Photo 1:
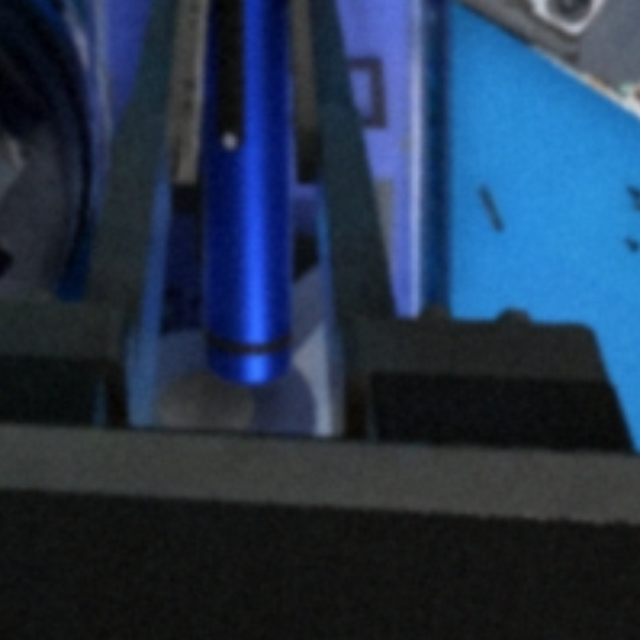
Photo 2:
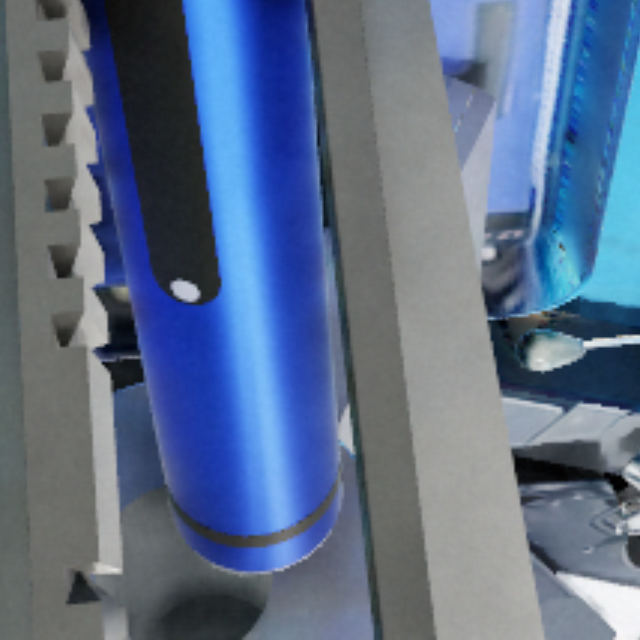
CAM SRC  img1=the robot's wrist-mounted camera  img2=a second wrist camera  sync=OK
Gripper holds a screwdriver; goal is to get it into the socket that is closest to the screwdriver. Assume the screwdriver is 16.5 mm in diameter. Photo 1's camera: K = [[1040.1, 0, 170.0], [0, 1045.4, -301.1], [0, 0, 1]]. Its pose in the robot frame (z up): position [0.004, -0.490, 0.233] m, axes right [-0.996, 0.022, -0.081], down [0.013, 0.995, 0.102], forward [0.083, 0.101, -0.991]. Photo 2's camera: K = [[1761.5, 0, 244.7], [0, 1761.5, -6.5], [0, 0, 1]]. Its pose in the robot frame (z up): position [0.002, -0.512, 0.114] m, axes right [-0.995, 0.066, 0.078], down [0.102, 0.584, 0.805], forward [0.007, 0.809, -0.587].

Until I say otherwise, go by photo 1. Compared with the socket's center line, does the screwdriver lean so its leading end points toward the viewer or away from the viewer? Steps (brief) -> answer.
If it were straight, the screwdriver would be seen about 52° from end-on
It's seen about 64° from end-on
Its rear end leans 64 - 52 = 12° away from the viewer, so its leading end points toward the viewer
=> Toward

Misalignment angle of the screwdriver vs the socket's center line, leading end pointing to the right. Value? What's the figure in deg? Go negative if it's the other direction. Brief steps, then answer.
Leading end at [248, 368]
50 mm back along its center line: [246, 84]
If it were straight, that would be at [244, 107]
The difference has a component of 3.3 px to the right
At about 5.43 px/mm, that's 3.3 / 5.43 = 0.6 mm
Its rear end leans asin(0.6 / 50) = 1° that way, so its leading end points to the left
=> -1

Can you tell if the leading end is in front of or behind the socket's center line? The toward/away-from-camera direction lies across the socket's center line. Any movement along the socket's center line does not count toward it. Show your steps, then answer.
Photo 1: leading end at [248, 368], socket at [206, 404]
Photo 2: leading end at [257, 504], socket at [184, 570]
Let g be the gap along the axis, d the offset away from photo 1's camera, and s the offset to the right in photo 1
s ≈ 7.8 mm
In photo 1 it looks 5.6 mm out along the axis: 0.77 g + 0.64 d - 0.01 s = 5.6
In photo 2 it looks 3.6 mm out along the axis: 0.32 g + 0.93 d - 0.18 s = 3.6
Solving: g = 4.1 mm, d = 4.0 mm
=> Behind
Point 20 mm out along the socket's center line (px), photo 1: [204, 300]
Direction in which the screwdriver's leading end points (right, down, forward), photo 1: [0.00, 0.99, -0.12]
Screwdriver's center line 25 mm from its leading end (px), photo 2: [236, 342]
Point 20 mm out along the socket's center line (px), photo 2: [162, 496]
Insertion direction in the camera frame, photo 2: [0.07, 0.58, 0.81]
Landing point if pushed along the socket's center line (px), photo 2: [260, 519]
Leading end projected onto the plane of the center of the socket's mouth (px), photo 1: [248, 389]

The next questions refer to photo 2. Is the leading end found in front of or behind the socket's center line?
Behind
